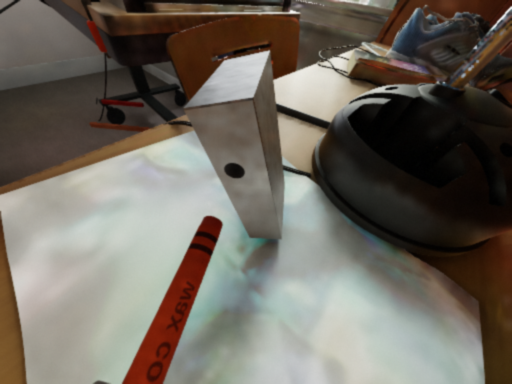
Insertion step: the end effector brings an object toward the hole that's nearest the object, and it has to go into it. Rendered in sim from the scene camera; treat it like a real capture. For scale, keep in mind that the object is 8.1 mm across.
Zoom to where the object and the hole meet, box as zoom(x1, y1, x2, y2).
zoom(80, 130, 310, 360)
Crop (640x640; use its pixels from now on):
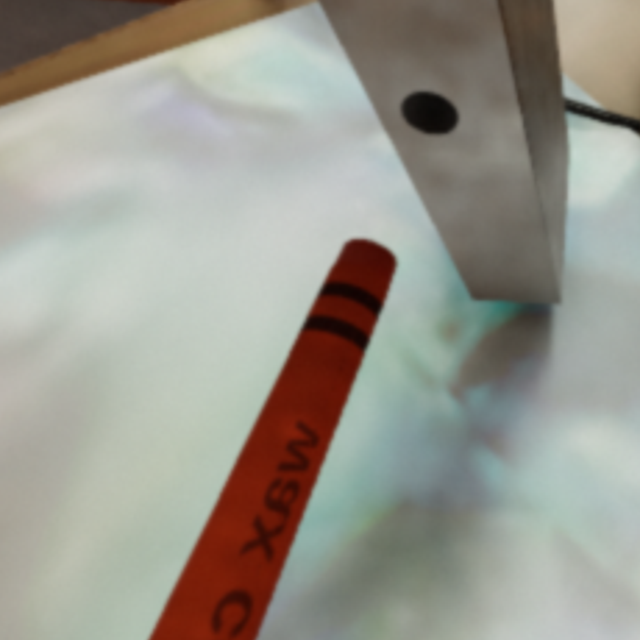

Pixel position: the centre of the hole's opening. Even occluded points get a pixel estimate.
(429, 114)

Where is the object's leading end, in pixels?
(371, 253)

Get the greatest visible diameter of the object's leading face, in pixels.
58 px

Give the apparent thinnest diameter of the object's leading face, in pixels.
28 px

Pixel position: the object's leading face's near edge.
(375, 239)

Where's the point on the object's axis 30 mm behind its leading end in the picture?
(256, 517)

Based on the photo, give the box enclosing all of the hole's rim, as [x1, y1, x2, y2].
[401, 91, 458, 134]

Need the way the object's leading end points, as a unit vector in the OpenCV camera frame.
[0.20, -0.72, 0.67]

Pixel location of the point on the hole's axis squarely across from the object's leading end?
(387, 246)

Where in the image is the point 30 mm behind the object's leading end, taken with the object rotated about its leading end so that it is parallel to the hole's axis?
(279, 523)

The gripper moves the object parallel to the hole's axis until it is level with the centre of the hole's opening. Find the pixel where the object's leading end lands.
(415, 123)

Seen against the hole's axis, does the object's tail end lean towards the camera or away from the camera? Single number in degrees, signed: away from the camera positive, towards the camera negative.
-3

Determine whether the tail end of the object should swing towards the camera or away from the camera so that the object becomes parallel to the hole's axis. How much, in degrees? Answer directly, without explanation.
Away, 3°

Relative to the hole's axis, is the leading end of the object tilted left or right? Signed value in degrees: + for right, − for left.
+4

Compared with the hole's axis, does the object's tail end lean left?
Yes

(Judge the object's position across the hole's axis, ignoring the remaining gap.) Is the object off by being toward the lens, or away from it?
Away from the lens, 3.4 mm.

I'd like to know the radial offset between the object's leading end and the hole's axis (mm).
3.8 mm
